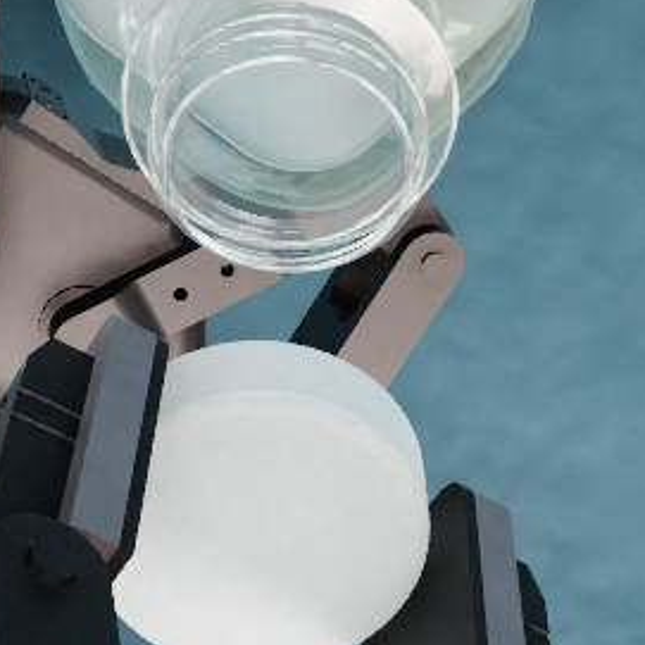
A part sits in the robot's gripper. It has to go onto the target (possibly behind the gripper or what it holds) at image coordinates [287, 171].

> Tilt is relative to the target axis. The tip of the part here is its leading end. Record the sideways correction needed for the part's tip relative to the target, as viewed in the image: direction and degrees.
Right, 2°
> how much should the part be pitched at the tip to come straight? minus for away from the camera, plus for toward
+10°
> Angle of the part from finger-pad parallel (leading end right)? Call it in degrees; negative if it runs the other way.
0
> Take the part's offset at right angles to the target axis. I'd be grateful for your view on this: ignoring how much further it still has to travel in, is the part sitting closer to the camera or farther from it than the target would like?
farther
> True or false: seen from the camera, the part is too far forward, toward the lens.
False
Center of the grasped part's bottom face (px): (257, 485)
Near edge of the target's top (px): (293, 54)
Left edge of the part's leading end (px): (89, 481)
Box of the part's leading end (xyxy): [89, 340, 422, 615]
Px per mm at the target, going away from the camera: 6.8
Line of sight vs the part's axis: 34 degrees
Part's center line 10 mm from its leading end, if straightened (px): (254, 546)
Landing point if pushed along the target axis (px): (267, 297)
